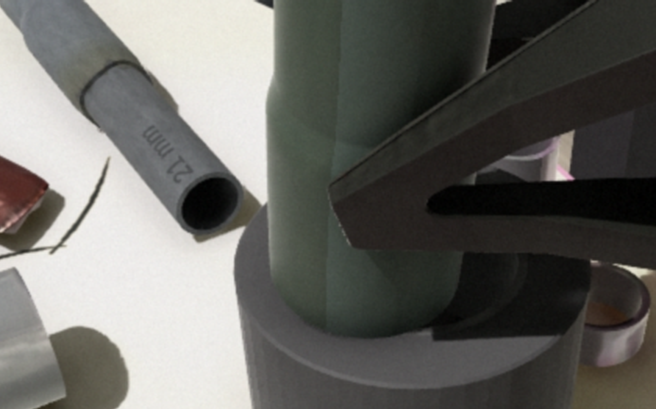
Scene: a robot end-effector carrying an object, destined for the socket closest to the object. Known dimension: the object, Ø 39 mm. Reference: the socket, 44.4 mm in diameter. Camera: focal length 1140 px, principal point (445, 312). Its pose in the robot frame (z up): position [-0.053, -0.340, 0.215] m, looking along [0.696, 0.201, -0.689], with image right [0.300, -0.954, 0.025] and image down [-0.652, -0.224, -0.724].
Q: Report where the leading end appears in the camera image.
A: (365, 265)

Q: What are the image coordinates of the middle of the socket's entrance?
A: (413, 255)

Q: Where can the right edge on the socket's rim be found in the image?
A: (517, 254)

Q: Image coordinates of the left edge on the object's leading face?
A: (269, 262)

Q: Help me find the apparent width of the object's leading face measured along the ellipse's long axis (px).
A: 190 px

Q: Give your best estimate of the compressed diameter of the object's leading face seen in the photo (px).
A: 139 px

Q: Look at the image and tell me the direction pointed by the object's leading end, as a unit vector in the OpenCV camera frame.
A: [-0.10, 0.63, 0.77]

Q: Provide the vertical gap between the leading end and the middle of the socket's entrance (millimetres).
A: 2.7 mm

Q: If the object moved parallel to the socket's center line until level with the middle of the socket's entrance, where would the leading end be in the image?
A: (365, 275)

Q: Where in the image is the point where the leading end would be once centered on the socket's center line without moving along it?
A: (413, 245)

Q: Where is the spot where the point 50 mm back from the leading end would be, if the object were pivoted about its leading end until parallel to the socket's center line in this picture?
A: (358, 51)

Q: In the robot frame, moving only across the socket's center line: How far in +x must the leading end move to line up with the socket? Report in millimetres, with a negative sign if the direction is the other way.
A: 9.2

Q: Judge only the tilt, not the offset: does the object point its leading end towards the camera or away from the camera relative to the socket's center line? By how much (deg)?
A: Away, 8°

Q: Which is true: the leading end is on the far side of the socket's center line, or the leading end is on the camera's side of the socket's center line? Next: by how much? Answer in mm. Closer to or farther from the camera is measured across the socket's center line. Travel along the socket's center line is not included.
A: Camera's side, 6.2 mm

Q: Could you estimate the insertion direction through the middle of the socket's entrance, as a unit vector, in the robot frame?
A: [0.00, 0.00, -1.00]

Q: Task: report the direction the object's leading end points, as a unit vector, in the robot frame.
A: [0.10, 0.11, -0.99]

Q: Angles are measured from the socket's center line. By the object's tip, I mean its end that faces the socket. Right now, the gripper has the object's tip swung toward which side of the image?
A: Left

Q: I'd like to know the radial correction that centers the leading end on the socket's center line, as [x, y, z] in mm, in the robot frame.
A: [9.2, -7.3, 0.0]
